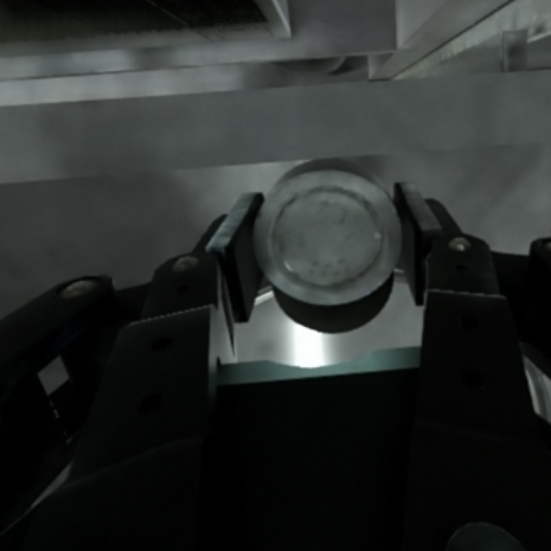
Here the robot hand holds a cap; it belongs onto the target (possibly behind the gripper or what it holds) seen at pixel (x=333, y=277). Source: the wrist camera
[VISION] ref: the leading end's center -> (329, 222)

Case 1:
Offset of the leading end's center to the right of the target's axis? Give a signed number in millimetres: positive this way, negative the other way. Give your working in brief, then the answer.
Leading end at (329, 222), target at (333, 277)
Gap along the axis ≈ 5.3 mm
Pushed straight on, it lands at (329, 218)
Its miss has a component of 3.3 px to the left
Scale that way ≈ 3.1 px/mm
Offset = 3.3 / 3.1 = 1.1 mm
So: -1.1

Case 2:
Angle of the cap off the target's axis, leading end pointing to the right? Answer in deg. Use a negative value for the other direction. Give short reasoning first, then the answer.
Leading end at (329, 222)
10 mm back along its center line: (329, 237)
If it were straight, that would be at (329, 232)
The difference has a component of 0.6 px to the left
At about 3.61 px/mm, that's 0.6 / 3.61 = 0.2 mm
Its tail end leans asin(0.2 / 10) = 1° that way, so its leading end points to the right
So: 1

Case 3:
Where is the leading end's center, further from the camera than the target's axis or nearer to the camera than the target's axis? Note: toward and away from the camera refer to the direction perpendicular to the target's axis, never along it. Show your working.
Leading end at (329, 222), target at (333, 277)
Gap along the axis ≈ 5.3 mm
Pushed straight on, it lands at (329, 218)
Its miss has a component of 59.9 px nearer to the camera
Scale that way ≈ 2.94 px/mm
Offset = 59.9 / 2.94 = 20.4 mm
So: Nearer

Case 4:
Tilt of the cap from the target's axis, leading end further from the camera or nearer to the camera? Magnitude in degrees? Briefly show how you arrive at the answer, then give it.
If it were straight, the cap would be seen about 16° from end-on
It's seen about 25° from end-on
Its tail end leans 25 - 16 = 9° further from the camera, so its leading end points nearer to the camera
So: 9° nearer

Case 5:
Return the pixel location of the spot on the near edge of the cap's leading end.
(329, 158)

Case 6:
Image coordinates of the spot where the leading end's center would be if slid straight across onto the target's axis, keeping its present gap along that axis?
(333, 285)
